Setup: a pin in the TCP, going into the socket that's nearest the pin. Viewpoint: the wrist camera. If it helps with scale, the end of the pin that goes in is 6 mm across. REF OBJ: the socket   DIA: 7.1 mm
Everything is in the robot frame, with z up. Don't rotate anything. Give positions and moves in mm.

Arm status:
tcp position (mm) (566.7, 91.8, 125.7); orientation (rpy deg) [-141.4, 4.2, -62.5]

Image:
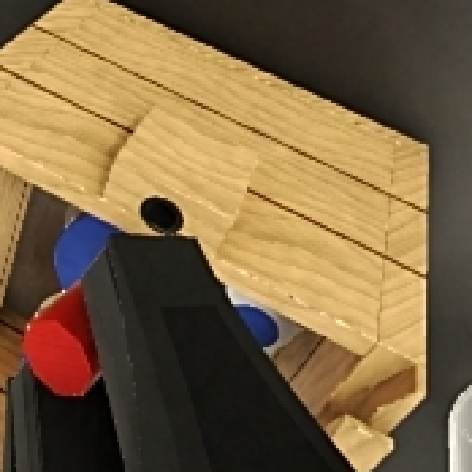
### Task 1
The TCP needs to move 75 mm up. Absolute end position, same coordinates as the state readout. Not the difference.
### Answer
(566.7, 91.8, 200.7)
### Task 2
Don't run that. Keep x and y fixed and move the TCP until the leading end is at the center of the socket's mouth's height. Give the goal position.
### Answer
(566.7, 91.8, 123.8)
